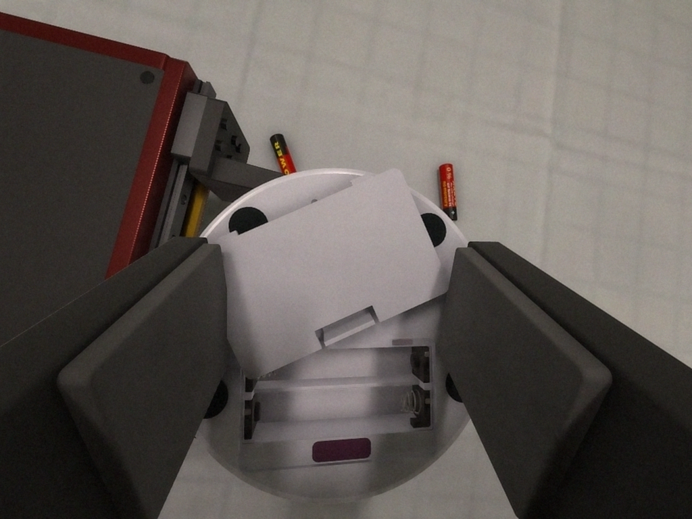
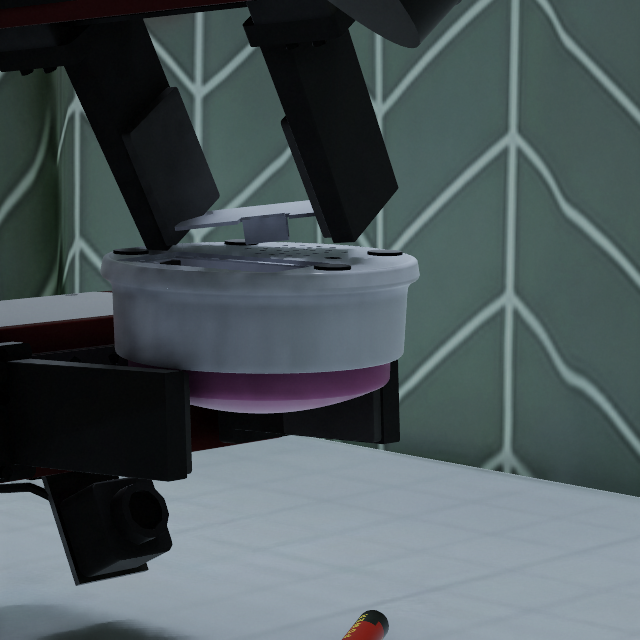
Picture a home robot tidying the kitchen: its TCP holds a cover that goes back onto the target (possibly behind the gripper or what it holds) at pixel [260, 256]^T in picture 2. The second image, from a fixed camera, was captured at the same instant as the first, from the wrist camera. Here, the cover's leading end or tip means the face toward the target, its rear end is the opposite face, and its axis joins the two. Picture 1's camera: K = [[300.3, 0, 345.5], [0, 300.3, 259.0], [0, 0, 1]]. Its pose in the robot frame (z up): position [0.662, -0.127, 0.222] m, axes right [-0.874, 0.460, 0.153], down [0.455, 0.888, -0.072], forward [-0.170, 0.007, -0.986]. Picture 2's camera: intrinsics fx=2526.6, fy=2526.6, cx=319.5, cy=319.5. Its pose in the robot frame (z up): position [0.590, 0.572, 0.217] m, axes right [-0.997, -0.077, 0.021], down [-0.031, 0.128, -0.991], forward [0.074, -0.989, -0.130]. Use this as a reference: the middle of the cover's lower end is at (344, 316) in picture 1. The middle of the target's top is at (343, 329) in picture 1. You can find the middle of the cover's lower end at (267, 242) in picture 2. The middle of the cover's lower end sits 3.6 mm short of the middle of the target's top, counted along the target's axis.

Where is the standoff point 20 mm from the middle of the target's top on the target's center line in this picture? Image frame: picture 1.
(358, 345)

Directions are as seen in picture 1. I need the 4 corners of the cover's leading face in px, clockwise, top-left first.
(320, 321), (364, 301), (368, 311), (324, 331)

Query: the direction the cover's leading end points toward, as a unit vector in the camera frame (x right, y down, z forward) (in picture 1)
[-0.05, -0.03, 1.00]

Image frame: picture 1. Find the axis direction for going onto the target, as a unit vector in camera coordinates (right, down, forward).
[-0.15, 0.07, 0.99]

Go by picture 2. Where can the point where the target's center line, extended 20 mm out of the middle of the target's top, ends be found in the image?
(262, 183)

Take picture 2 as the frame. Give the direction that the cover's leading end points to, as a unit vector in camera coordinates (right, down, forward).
[0.12, 0.98, 0.16]

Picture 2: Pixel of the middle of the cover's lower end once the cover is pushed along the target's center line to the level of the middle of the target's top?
(267, 255)

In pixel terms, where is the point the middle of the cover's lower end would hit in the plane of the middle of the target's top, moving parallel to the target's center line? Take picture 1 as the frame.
(342, 314)

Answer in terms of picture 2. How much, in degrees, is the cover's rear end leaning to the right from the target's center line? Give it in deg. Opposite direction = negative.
-8

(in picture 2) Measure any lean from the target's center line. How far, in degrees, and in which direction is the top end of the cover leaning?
8° to the left

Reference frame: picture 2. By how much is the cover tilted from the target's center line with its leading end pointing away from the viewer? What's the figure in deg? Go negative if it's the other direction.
2

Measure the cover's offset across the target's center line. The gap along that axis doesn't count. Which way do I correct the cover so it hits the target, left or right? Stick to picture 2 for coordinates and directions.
left

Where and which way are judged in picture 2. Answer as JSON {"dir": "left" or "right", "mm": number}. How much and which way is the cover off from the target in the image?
{"dir": "right", "mm": 1.8}

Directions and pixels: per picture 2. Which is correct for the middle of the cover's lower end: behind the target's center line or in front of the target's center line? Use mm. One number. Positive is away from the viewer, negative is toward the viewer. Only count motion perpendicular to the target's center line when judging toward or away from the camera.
3.2

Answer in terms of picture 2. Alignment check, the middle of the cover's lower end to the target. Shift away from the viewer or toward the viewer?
Toward

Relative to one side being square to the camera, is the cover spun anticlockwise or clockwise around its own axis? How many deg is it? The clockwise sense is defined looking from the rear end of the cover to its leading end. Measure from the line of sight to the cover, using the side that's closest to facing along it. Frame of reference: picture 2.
Clockwise, 10°

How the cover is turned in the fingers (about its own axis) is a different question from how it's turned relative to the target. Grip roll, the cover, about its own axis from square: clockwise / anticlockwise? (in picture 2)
Anticlockwise

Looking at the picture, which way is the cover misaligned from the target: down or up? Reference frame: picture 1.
Up

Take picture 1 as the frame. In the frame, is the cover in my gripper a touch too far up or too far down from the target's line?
up
